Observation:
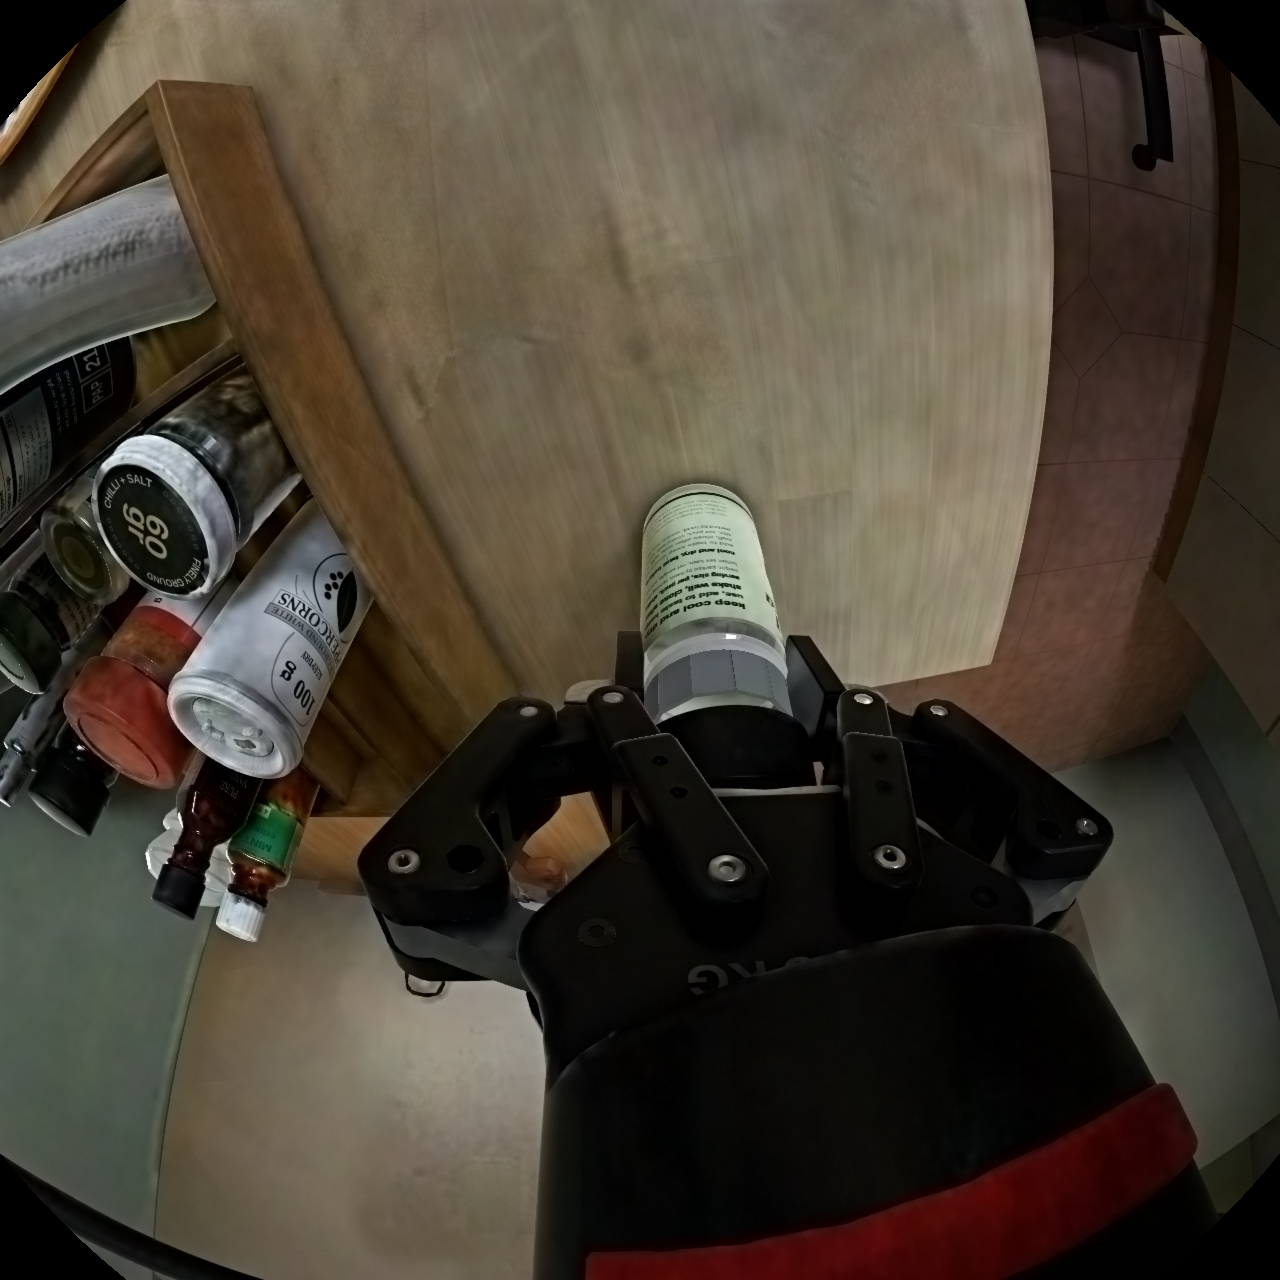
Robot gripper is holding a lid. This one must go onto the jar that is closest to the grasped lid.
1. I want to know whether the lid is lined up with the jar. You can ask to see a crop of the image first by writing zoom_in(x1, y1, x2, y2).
zoom_in(550, 590, 850, 890)
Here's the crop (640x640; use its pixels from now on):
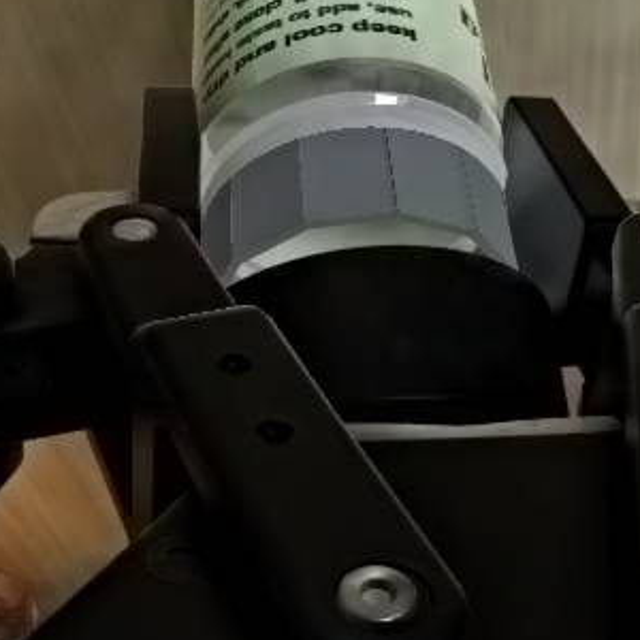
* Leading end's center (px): (364, 348)
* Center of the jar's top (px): (363, 317)
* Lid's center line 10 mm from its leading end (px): (371, 418)
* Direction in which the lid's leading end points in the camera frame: [-0.01, -0.76, 0.65]
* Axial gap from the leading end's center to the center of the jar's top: 6.4 mm
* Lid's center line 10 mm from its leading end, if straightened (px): (371, 415)
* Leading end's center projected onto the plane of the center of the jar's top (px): (360, 308)
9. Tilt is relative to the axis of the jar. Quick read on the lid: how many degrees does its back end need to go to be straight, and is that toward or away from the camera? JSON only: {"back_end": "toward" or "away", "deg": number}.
{"back_end": "toward", "deg": 6}
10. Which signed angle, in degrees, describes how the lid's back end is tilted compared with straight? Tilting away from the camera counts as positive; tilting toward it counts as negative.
+6°
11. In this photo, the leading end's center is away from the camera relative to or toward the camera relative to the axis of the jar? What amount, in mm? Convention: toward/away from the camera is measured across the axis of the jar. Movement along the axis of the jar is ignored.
Toward, 2.0 mm
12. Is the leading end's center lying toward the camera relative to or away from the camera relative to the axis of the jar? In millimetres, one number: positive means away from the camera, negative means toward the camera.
-2.0
